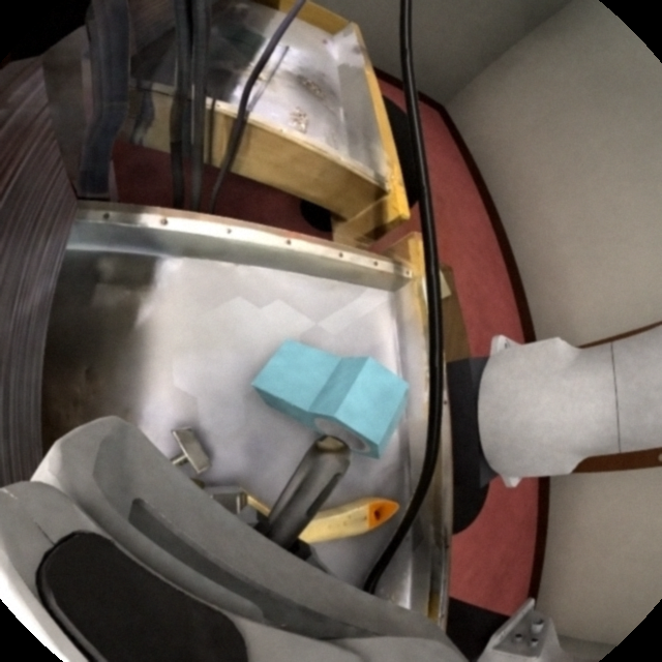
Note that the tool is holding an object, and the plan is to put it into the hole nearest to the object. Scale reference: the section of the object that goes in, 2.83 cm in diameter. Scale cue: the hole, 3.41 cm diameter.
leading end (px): (340, 439)
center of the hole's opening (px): (341, 436)
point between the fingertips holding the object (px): (273, 533)
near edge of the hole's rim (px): (345, 429)
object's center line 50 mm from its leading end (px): (297, 505)
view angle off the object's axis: 76°
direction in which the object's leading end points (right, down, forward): [0.51, -0.69, 0.50]
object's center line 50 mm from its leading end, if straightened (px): (299, 505)
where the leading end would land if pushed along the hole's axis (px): (341, 438)

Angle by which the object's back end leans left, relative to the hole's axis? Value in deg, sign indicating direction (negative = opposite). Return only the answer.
1

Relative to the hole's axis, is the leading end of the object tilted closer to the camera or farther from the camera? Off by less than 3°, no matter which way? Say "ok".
ok

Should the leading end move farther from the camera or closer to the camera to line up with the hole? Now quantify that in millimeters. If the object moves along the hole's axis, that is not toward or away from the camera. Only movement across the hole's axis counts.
Unclear from this view: somewhere between 8.0 mm closer and 3.0 mm farther. I'd look again from closer, or from another side.
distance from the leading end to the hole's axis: 5.0 mm
